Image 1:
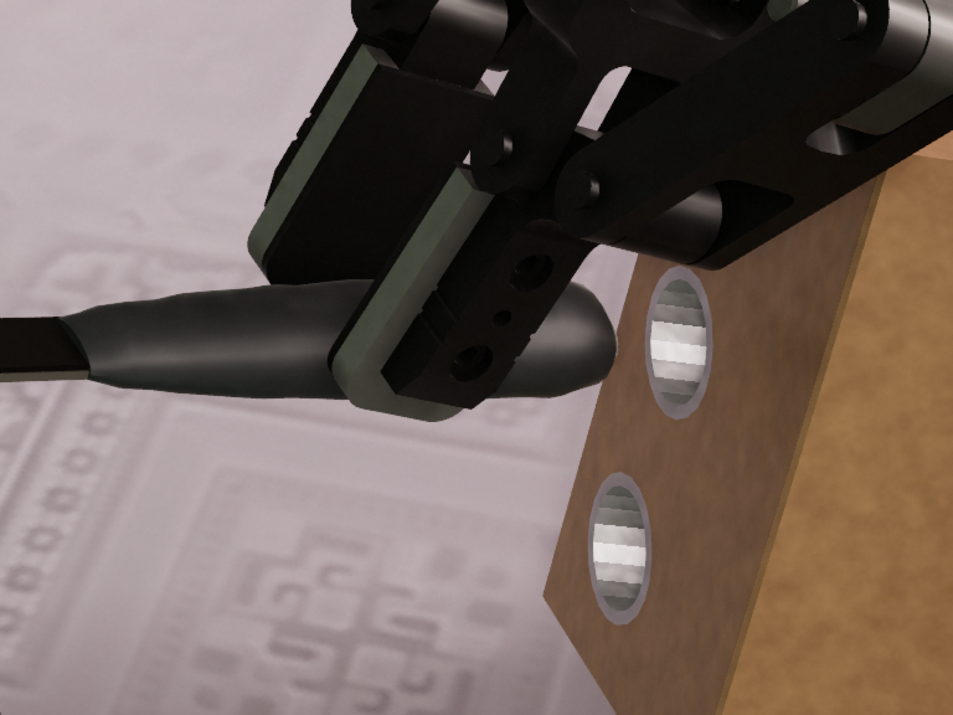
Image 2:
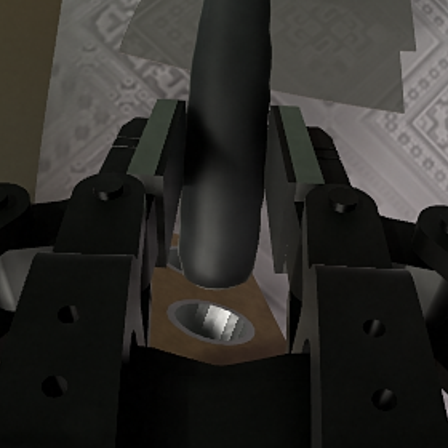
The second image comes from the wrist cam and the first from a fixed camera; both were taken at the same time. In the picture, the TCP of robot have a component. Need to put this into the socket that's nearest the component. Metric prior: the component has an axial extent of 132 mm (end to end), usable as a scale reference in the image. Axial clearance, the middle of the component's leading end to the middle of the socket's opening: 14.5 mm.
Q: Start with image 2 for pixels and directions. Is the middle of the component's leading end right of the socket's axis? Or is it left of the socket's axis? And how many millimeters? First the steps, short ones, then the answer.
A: Leading end at [214, 283], socket at [211, 321]
Gap along the axis ≈ 14.5 mm
Pushed straight in, it lands at [200, 322]
Its miss has a component of 9.7 px left
Scale that way ≈ 3.33 px/mm
Offset = 9.7 / 3.33 = 2.9 mm
Answer: 2.9 mm left
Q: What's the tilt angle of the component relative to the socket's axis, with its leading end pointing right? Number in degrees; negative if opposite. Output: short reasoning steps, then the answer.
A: Leading end at [214, 283]
50 mm back along its center line: [230, 110]
If it were straight, that would be at [273, 119]
The difference has a component of 43.1 px left
At about 3.95 px/mm, that's 43.1 / 3.95 = 10.9 mm
Its back end leans asin(10.9 / 50) = 13° that way, so its leading end points right
Answer: 13
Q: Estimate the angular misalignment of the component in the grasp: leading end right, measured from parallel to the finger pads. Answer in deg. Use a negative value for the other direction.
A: -2
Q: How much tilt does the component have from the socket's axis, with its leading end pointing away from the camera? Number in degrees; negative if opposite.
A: 2
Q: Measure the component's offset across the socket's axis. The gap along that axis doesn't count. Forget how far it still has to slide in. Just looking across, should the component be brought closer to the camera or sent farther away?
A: farther away
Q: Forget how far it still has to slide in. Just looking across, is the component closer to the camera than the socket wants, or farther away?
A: closer
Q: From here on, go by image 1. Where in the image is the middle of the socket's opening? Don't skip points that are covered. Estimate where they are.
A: [678, 342]
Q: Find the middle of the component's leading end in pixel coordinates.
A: [599, 333]
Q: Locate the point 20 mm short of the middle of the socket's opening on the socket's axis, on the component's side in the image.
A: [555, 326]
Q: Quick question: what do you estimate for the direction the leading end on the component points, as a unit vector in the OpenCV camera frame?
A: [0.86, -0.02, 0.51]
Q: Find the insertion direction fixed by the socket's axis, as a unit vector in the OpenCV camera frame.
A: [0.93, 0.11, 0.35]
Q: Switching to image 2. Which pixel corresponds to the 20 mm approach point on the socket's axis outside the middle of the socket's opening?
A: [231, 267]
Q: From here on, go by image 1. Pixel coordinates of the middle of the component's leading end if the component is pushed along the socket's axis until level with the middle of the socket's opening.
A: [688, 344]
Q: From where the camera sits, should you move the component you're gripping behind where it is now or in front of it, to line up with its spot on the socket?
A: Behind
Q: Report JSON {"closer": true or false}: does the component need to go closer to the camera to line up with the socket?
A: {"closer": false}
